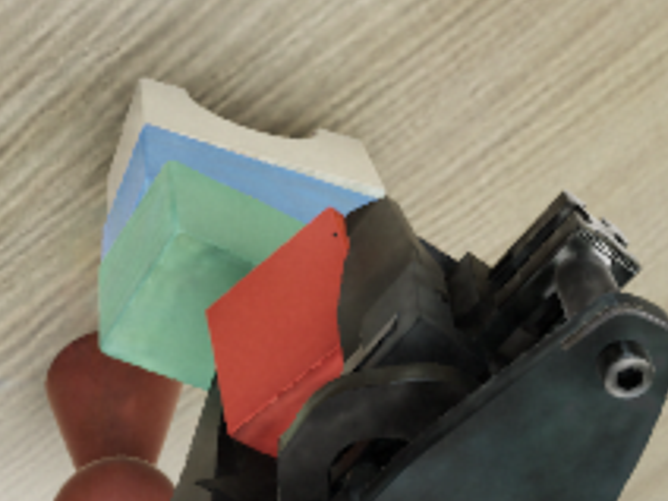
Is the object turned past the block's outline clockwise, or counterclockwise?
clockwise

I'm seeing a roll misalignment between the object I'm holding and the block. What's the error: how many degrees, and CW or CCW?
11.3° CW

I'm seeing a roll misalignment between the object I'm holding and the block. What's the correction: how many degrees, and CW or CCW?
11.3° CCW

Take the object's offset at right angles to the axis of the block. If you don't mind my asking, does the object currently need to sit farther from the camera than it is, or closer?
farther

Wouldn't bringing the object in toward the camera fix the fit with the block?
No

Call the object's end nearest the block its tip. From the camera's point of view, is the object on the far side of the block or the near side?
The near side

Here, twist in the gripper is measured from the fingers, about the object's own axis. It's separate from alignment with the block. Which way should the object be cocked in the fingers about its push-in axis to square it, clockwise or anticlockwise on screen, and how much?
anticlockwise, 8.8°

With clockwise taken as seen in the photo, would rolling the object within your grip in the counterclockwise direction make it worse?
No

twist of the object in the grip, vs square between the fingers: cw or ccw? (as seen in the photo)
cw

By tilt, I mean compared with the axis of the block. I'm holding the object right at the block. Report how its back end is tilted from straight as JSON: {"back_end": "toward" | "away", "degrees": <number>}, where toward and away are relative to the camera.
{"back_end": "away", "degrees": 7.0}

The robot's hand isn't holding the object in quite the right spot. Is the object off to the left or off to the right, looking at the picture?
It's off to the right.
